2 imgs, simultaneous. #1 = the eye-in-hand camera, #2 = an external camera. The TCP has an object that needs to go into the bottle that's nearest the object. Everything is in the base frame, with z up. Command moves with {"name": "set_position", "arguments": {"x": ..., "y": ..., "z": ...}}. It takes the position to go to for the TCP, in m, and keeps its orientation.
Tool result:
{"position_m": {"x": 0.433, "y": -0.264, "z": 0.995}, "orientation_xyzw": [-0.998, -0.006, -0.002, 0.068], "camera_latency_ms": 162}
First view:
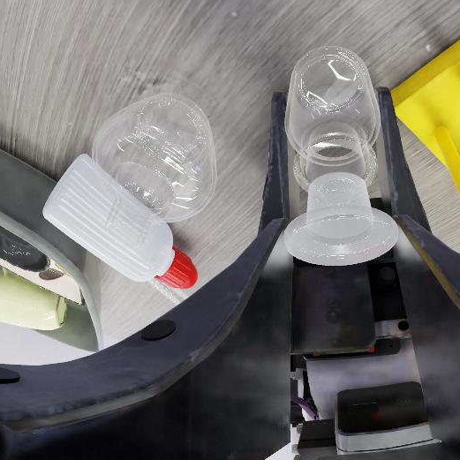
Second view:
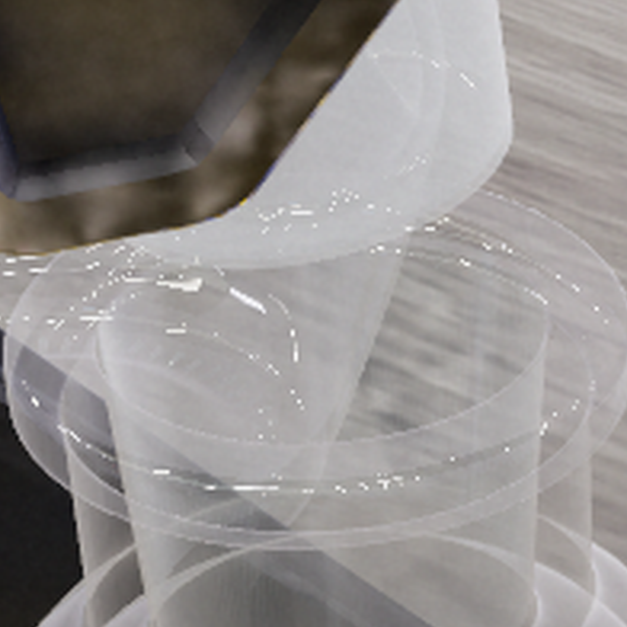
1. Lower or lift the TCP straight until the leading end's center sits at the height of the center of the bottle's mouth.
{"name": "set_position", "arguments": {"x": 0.433, "y": -0.264, "z": 0.985}}
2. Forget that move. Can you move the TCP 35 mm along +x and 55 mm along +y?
{"name": "set_position", "arguments": {"x": 0.468, "y": -0.209, "z": 0.995}}
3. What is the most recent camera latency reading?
162 ms
